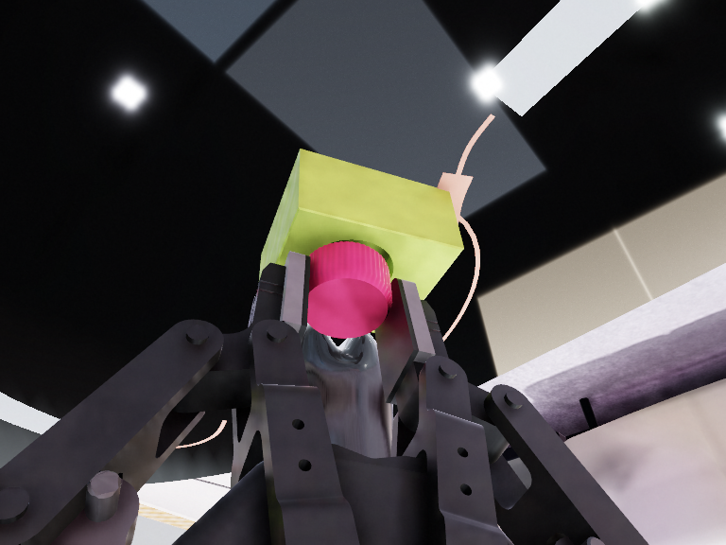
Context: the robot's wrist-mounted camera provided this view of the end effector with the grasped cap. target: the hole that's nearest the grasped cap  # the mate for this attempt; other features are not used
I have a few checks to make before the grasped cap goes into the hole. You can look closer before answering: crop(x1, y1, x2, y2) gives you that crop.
crop(260, 170, 420, 330)
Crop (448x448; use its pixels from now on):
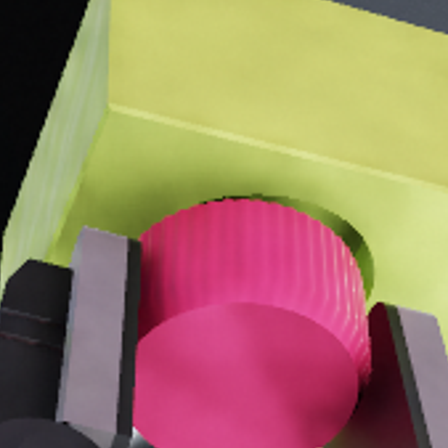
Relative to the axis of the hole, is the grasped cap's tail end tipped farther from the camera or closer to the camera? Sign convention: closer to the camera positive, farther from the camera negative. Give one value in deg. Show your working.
If it were straight, the grasped cap would be seen about 50° from end-on
It's seen about 42° from end-on
Its tail end leans 50 - 42 = 8° closer to the camera, so its leading end points farther from the camera
Final answer: +8
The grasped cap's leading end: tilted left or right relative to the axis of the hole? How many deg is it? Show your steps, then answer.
Leading end at (238, 297)
10 mm back along its center line: (239, 354)
If it were straight, that would be at (242, 362)
The difference has a component of 2.2 px left
At about 8.56 px/mm, that's 2.2 / 8.56 = 0.3 mm
Its tail end leans asin(0.3 / 10) = 2° that way, so its leading end points right
Final answer: right, 2 degrees
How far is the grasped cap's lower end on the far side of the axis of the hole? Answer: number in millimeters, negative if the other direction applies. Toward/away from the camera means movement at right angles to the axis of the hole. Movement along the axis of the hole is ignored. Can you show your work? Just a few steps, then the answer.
Leading end at (238, 297), hole at (250, 282)
Gap along the axis ≈ 6.5 mm
Pushed straight in, it lands at (236, 258)
Its miss has a component of 24.7 px closer to the camera
Scale that way ≈ 5.24 px/mm
Offset = 24.7 / 5.24 = 4.7 mm
Final answer: -4.7
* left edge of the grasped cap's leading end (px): (113, 302)
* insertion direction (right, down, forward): [-0.06, -0.76, 0.65]
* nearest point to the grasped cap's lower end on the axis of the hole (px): (252, 321)
